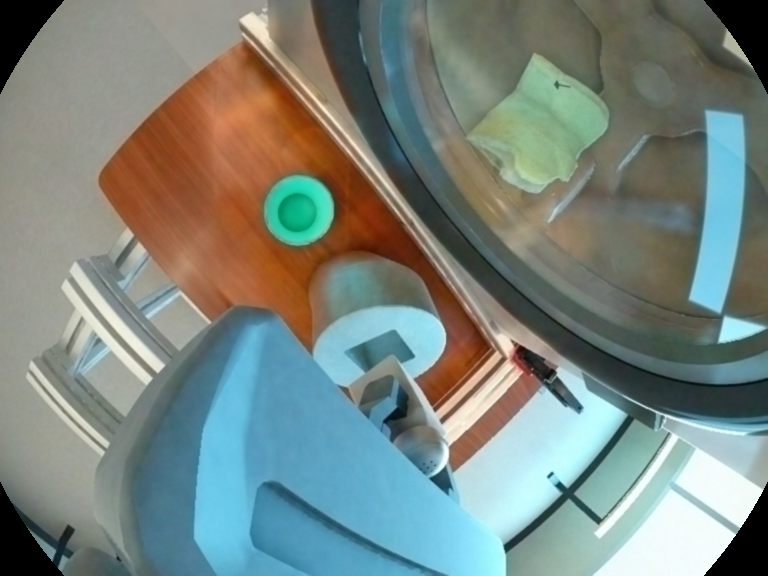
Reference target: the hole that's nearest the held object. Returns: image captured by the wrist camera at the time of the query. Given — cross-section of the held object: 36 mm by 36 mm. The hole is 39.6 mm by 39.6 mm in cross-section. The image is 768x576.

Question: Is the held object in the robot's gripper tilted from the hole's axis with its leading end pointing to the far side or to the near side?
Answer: far side

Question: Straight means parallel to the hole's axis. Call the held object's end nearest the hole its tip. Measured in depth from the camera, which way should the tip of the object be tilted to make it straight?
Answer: Toward the camera

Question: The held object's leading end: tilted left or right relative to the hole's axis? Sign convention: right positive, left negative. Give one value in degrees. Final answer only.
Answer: -8

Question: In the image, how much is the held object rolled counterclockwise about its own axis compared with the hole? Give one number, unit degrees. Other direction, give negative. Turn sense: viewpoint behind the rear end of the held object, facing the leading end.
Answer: 3

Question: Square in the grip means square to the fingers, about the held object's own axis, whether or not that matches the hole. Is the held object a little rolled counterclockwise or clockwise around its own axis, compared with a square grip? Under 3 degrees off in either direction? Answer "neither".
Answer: neither

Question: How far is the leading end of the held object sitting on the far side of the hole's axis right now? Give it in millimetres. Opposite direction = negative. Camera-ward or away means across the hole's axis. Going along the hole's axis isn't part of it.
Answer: 0
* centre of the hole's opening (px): (381, 355)
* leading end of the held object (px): (385, 388)
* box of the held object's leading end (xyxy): [346, 352, 421, 420]
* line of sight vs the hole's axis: 54 degrees
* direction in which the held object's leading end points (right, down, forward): [-0.23, -0.16, 0.96]
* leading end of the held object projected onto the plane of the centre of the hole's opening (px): (378, 355)
